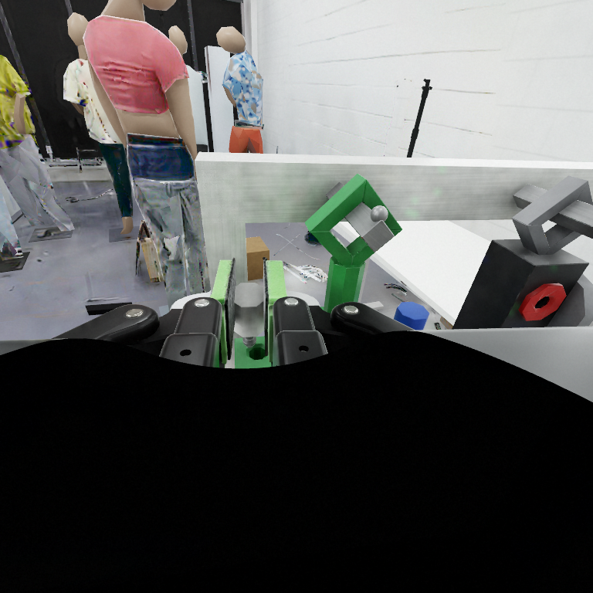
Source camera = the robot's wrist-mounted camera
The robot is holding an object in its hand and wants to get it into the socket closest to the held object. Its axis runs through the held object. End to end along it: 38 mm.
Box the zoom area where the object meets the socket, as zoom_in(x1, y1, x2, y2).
zoom_in(190, 260, 290, 360)
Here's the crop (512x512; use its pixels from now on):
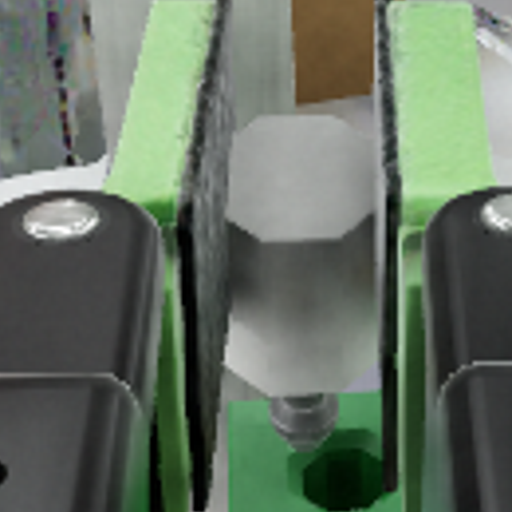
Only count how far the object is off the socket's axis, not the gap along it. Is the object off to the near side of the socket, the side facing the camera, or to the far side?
far
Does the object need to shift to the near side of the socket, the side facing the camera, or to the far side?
near
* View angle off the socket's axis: 45.4°
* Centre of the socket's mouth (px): (345, 469)
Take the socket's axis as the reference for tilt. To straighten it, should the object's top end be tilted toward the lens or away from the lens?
Away from the lens, 10.0 degrees.
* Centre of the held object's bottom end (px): (304, 439)
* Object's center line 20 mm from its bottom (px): (301, 311)
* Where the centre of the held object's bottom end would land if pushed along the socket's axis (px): (305, 458)
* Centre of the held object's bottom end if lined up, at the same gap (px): (345, 449)
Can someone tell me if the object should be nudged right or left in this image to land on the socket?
It should be nudged right.
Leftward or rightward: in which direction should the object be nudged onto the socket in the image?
Rightward
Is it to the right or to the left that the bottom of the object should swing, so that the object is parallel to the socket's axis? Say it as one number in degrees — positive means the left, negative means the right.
-0.9
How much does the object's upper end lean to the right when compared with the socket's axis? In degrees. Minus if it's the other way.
0.9
